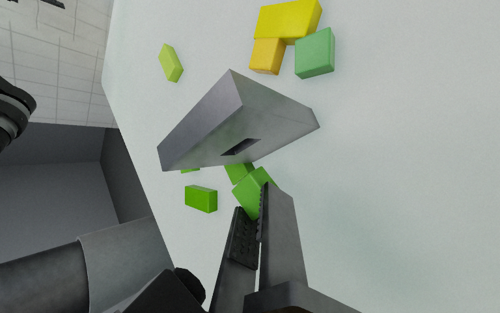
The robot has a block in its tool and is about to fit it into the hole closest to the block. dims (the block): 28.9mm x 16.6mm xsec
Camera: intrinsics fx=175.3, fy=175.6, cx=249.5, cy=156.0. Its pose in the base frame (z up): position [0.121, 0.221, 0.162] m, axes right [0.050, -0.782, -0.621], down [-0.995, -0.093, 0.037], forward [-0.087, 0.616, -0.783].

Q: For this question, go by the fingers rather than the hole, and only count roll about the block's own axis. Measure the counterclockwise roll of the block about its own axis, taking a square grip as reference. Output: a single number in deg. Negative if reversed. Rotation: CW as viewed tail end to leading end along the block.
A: 8
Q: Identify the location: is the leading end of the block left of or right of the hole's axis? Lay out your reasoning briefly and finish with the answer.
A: Leading end at (245, 178), hole at (240, 147)
Gap along the axis ≈ 21.7 mm
Pushed straight in, it lands at (237, 152)
Its miss has a component of 4.7 px left
Scale that way ≈ 1.3 px/mm
Offset = 4.7 / 1.3 = 3.6 mm
Answer: left
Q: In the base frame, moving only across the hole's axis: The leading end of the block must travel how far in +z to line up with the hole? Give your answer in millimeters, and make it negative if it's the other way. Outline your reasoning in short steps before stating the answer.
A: Move right ≈ 3.6 mm, along [0.37, -0.68, -0.64]
Move away from the camera ≈ -11.3 mm, along [-0.30, 0.56, -0.77]
z: 3.6 × -0.64 + -11.3 × -0.77 = 6.4 mm
Answer: 6.4
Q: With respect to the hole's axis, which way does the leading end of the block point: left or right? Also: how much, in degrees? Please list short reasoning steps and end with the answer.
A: Leading end at (245, 178)
10 mm back along its center line: (253, 188)
If it were straight, that would be at (250, 190)
The difference has a component of 4.0 px right
At about 1.31 px/mm, that's 4.0 / 1.31 = 3.1 mm
Its tail end leans asin(3.1 / 10) = 18° that way, so its leading end points left
Answer: 18 deg left
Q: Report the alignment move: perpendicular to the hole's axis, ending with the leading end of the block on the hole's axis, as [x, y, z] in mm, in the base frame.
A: [4.8, -8.8, 6.4]
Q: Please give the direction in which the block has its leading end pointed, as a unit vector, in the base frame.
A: [0.72, 0.67, 0.19]
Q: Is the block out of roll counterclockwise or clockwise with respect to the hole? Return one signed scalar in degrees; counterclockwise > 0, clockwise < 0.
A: 7
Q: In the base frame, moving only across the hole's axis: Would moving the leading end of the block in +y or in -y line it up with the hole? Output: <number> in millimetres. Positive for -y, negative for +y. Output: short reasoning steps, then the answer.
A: Move right ≈ 3.6 mm, along [0.37, -0.68, -0.64]
Move away from the camera ≈ -11.3 mm, along [-0.30, 0.56, -0.77]
y: 3.6 × -0.68 + -11.3 × 0.56 = -8.8 mm
Answer: 8.8
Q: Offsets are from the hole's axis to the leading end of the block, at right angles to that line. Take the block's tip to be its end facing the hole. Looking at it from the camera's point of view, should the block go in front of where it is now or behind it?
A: front
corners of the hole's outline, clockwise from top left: (219, 155), (246, 138), (261, 139), (235, 155)
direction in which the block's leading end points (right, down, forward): [-0.60, -0.77, 0.20]
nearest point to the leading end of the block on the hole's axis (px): (249, 175)
